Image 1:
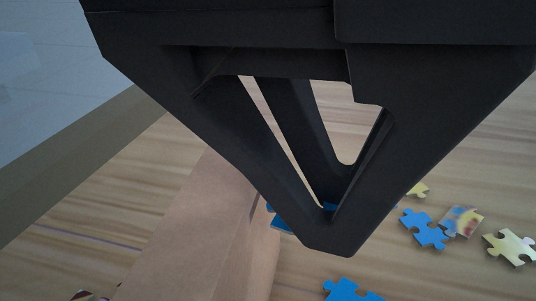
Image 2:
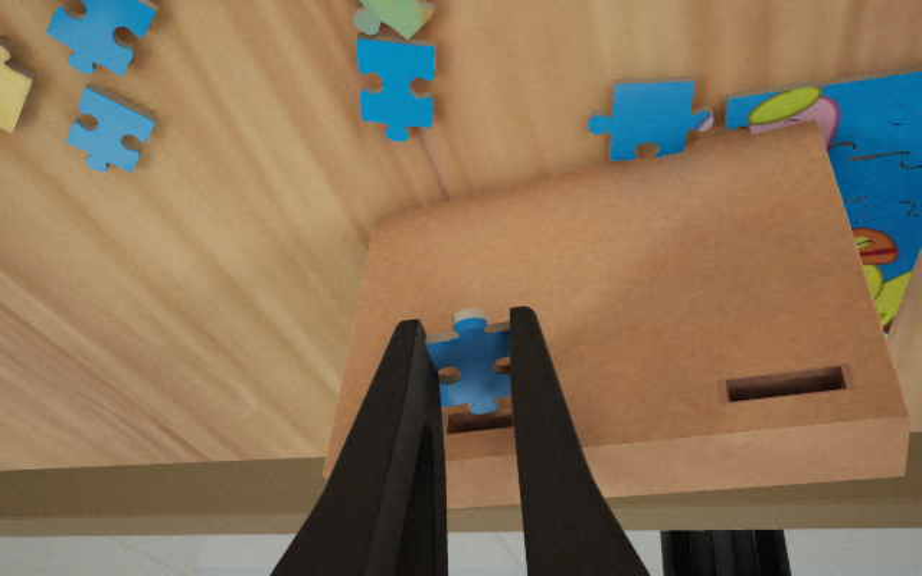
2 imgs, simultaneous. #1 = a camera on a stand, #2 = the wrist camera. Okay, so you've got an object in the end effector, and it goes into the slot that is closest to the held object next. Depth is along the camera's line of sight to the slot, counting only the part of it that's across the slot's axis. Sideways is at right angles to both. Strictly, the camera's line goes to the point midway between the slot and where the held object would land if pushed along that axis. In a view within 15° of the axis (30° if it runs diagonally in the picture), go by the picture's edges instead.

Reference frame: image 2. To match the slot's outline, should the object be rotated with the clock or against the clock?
with

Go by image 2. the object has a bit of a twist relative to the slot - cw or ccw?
ccw

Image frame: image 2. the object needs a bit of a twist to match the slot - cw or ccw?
cw

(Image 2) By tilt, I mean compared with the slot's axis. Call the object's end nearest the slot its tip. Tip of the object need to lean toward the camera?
Yes

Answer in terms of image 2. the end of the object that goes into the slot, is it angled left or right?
left
